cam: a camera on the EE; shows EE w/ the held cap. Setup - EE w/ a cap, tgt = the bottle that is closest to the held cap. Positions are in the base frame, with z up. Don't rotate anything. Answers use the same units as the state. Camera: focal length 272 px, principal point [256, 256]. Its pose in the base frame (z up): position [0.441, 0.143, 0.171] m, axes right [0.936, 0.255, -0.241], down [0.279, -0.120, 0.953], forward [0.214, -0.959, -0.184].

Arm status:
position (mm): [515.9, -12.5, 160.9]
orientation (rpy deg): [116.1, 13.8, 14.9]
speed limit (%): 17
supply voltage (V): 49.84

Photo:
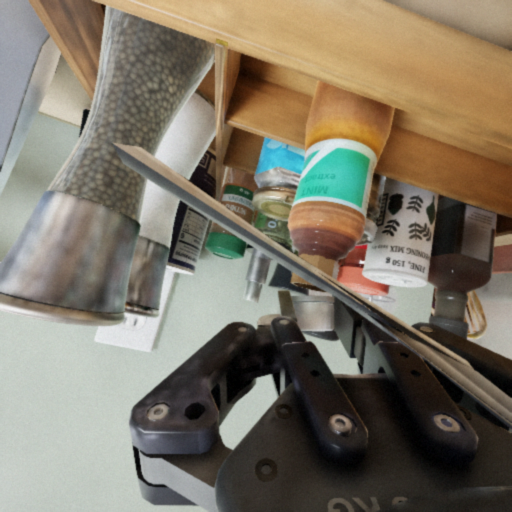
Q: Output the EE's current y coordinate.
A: -12.5

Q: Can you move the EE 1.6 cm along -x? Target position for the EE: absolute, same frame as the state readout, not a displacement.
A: [499.9, -12.5, 160.9]
